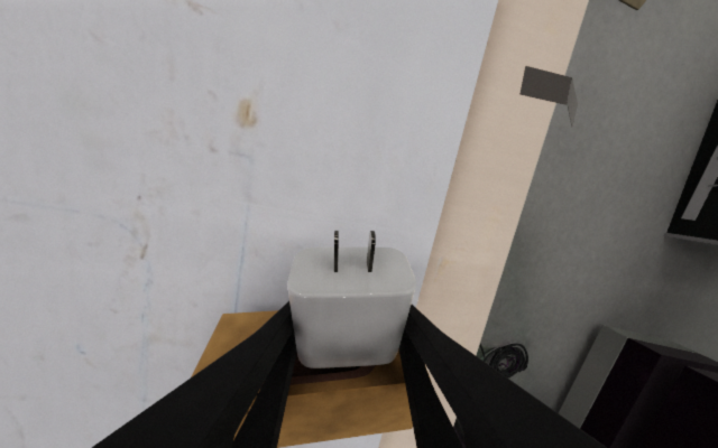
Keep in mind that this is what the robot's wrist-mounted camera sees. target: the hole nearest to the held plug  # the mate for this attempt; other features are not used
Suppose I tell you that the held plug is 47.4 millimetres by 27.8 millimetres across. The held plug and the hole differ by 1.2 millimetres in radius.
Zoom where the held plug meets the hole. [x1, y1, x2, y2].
[170, 90, 510, 430]
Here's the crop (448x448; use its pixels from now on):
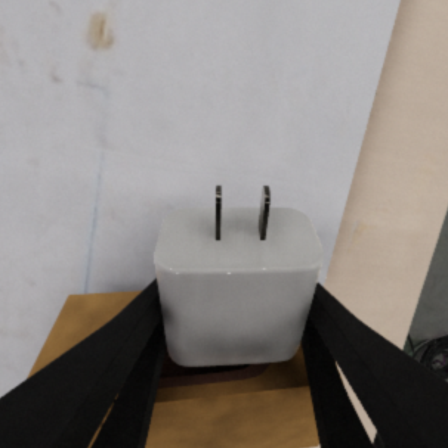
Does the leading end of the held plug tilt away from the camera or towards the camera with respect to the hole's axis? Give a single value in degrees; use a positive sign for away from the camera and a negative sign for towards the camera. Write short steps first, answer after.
If it were straight, the held plug would be seen about 34° from end-on
It's seen about 31° from end-on
Its back end leans 34 - 31 = 3° towards the camera, so its leading end points away from the camera
Answer: 3
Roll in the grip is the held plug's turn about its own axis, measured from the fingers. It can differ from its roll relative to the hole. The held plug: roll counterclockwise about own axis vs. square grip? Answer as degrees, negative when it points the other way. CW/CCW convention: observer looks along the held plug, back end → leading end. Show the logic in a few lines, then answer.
Across its leading end, its midline runs from (171, 331) to (293, 326)
Square in the fingers, that would run from (172, 328) to (294, 329)
So it's rolled about 3° counterclockwise
Answer: 3
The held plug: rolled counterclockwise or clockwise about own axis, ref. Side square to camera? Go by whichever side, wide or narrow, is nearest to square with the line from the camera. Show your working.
Across its leading end, its midline runs from (171, 331) to (293, 326)
Square to the camera, that would run from (172, 325) to (294, 332)
So it's rolled about 6° counterclockwise
Answer: counterclockwise
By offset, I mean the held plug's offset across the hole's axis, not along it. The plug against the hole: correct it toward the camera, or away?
away
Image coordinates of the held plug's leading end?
(233, 328)
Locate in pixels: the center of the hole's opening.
(191, 333)
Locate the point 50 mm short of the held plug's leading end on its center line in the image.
(240, 229)
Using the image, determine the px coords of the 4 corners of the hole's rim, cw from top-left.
(133, 304), (250, 297), (261, 368), (113, 382)
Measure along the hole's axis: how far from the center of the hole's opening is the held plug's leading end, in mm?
4.2 mm
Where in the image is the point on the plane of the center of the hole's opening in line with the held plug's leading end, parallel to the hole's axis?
(233, 335)
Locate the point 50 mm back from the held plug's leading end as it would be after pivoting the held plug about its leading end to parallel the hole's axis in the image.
(240, 225)
